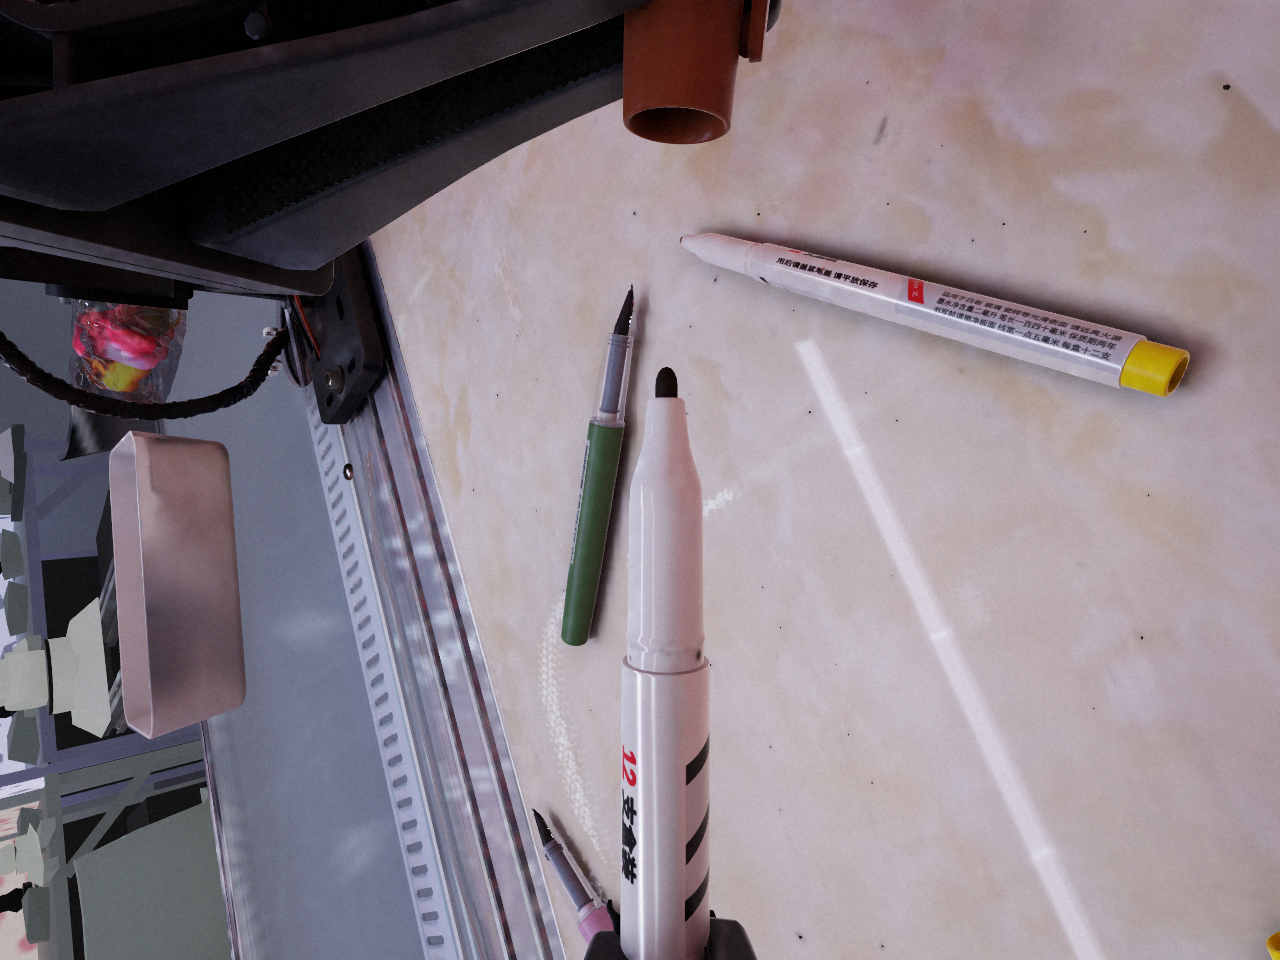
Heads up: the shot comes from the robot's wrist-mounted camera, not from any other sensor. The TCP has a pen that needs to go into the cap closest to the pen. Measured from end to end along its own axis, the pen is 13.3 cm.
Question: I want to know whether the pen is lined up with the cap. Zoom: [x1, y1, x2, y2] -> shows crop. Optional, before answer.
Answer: [260, 30, 1050, 820]
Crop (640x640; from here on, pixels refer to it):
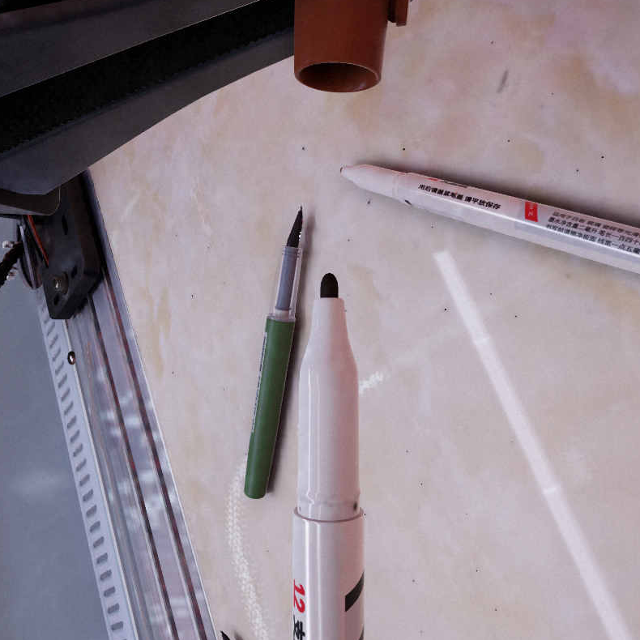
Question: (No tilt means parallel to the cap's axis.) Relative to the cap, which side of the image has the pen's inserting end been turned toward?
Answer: Left
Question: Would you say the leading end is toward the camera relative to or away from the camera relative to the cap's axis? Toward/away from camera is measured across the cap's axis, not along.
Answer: away
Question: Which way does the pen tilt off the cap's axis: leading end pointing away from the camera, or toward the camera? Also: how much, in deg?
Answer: away, 2°
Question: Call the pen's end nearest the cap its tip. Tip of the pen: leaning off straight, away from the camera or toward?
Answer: Away
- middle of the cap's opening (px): (337, 78)
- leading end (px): (329, 272)
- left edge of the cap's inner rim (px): (299, 76)
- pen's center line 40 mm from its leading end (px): (328, 560)
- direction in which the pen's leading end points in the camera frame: [0.00, -1.00, -0.08]
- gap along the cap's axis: 23.3 mm
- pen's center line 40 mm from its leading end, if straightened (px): (312, 556)
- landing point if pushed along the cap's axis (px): (339, 93)
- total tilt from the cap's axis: 4°
